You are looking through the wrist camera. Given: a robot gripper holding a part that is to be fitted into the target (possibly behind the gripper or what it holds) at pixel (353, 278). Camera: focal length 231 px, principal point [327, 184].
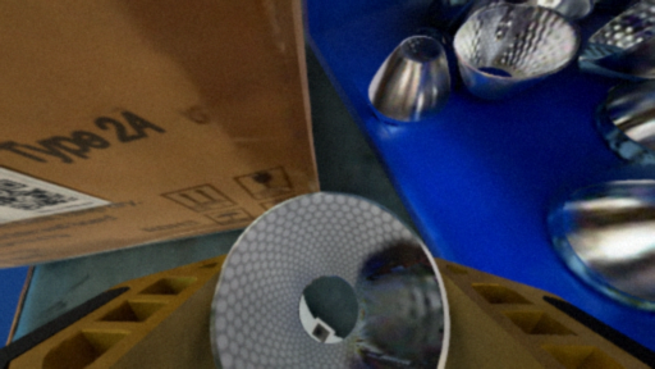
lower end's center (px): [328, 307]
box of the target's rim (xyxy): [299, 224, 410, 344]
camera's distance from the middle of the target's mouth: 16.6 cm
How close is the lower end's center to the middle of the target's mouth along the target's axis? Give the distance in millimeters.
Can't tell exactly when looking along the axis: roughly 35 to 52 mm. A side view would settle it.
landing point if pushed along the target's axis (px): [332, 304]
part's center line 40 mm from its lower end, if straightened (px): [321, 313]
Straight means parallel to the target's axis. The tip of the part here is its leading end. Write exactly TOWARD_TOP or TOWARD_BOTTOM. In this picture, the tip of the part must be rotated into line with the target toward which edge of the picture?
TOWARD_TOP
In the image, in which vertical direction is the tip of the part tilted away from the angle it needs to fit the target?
Down
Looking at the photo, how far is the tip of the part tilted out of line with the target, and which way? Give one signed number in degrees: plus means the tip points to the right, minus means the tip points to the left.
-3.7°
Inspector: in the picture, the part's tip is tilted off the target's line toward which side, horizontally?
Left
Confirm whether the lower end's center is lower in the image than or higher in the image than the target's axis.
lower
